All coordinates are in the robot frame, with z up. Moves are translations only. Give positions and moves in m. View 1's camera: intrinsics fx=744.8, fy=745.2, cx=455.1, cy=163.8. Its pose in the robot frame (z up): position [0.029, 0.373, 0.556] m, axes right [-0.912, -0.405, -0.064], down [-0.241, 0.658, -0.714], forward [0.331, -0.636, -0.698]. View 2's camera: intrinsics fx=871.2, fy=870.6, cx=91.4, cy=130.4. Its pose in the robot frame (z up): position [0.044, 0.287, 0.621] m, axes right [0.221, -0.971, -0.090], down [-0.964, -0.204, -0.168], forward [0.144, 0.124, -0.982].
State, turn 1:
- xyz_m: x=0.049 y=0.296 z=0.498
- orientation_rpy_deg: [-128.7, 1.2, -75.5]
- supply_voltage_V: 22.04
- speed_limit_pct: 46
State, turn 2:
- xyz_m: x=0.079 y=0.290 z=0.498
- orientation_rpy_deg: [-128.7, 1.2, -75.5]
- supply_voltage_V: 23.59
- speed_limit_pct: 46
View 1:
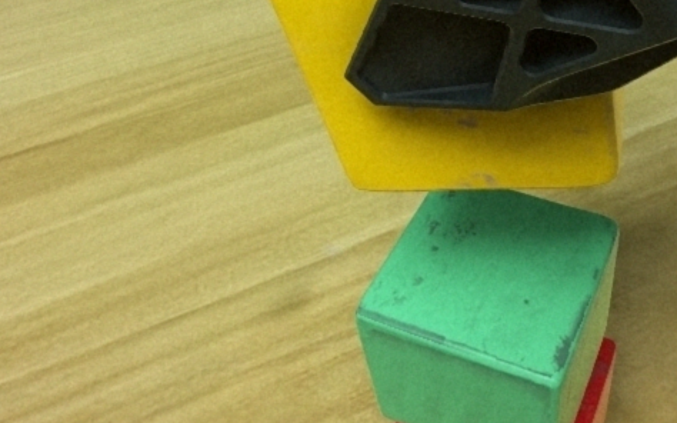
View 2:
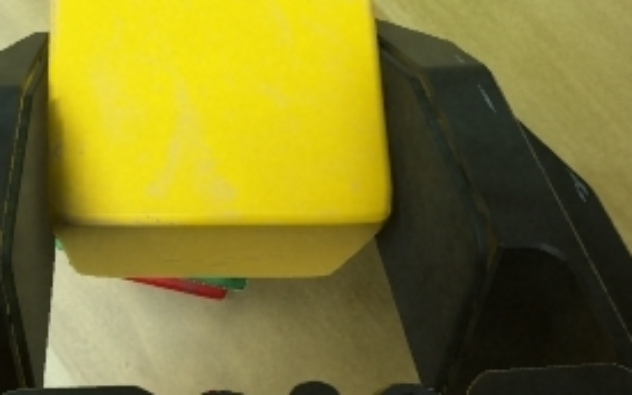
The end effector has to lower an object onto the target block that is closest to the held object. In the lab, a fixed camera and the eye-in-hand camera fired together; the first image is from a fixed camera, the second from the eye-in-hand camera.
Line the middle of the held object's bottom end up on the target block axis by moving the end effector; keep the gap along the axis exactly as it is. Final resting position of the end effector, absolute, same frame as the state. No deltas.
x=0.079 y=0.295 z=0.498
